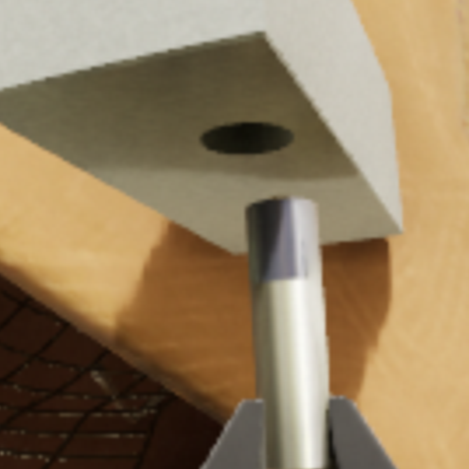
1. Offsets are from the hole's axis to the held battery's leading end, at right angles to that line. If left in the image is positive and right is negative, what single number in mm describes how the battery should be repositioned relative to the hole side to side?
+4.5 mm
